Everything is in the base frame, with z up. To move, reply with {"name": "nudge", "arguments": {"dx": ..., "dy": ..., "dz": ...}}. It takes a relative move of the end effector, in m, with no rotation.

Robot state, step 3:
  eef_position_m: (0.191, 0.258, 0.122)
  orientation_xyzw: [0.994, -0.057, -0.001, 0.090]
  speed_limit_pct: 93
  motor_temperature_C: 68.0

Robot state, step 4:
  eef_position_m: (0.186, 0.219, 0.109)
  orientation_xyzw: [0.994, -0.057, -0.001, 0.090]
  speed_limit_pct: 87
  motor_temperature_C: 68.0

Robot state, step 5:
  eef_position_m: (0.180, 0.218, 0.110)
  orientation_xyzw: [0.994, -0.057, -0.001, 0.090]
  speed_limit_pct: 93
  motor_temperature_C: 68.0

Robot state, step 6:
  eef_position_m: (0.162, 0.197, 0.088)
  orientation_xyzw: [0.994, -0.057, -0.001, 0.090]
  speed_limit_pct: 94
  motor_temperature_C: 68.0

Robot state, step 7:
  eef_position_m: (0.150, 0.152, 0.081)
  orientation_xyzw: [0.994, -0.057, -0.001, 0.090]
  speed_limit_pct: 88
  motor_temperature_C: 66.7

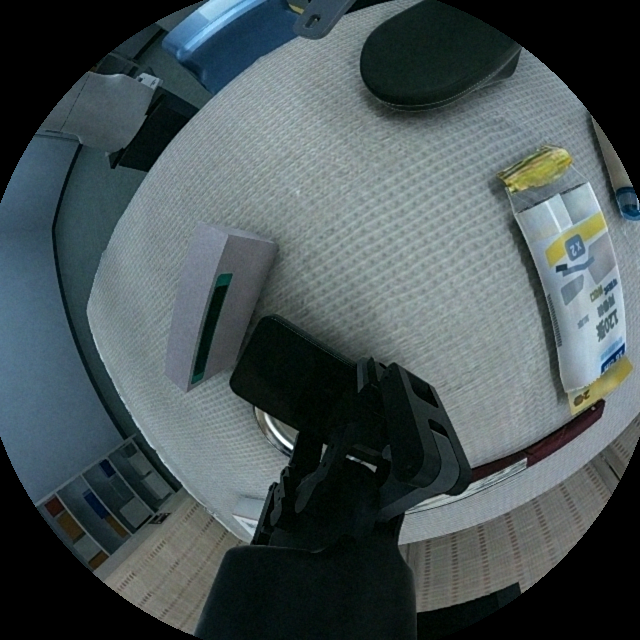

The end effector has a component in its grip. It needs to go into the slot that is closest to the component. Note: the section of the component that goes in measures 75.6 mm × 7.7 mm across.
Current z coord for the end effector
0.081
